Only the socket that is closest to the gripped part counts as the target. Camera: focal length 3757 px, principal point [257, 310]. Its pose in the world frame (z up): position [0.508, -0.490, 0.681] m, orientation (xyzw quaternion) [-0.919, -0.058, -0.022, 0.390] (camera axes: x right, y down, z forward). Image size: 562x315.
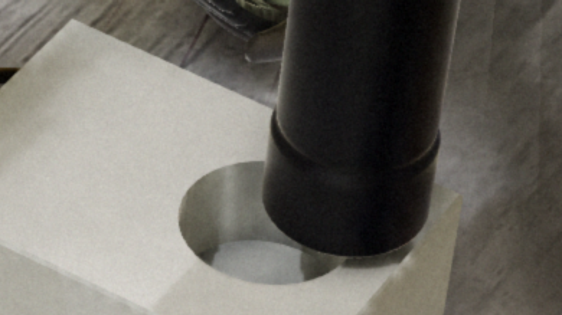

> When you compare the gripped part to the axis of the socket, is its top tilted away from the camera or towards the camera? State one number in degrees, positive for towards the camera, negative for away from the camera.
-1
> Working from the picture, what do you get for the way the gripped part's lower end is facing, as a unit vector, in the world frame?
[-0.01, -0.01, -1.00]
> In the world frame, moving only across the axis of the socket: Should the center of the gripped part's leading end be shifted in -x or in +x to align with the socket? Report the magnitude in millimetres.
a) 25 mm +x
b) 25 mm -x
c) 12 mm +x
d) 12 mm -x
d
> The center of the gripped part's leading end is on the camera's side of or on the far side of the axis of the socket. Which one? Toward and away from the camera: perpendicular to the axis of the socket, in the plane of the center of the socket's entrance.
far side
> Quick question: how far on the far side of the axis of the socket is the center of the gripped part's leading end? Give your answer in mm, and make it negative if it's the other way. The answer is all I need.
4
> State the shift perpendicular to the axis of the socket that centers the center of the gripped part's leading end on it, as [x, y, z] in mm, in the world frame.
[-12.0, -3.9, 0.0]
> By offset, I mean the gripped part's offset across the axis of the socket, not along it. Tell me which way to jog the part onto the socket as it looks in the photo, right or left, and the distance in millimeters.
Left, 12 millimeters
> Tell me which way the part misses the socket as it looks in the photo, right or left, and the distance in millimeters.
Right, 12 millimeters
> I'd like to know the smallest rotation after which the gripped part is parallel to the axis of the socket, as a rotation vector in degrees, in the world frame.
[1, 0, 0]
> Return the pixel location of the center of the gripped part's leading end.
[345, 201]
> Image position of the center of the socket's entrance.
[268, 221]
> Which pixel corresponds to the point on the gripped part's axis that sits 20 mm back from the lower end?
[358, 109]
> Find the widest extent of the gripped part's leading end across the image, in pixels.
169
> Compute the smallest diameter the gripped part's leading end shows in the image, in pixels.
112
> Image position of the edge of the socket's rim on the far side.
[276, 162]
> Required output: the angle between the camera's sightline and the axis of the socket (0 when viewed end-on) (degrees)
47
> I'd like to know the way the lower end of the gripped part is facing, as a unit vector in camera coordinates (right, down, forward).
[-0.09, 0.72, 0.69]
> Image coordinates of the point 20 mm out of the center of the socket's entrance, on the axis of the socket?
[279, 130]
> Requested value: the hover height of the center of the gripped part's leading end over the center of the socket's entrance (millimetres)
3
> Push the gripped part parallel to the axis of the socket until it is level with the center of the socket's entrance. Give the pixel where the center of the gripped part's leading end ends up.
[343, 214]
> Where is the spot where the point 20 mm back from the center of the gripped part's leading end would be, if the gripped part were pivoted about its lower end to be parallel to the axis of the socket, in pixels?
[357, 110]
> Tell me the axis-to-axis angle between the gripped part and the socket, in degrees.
1
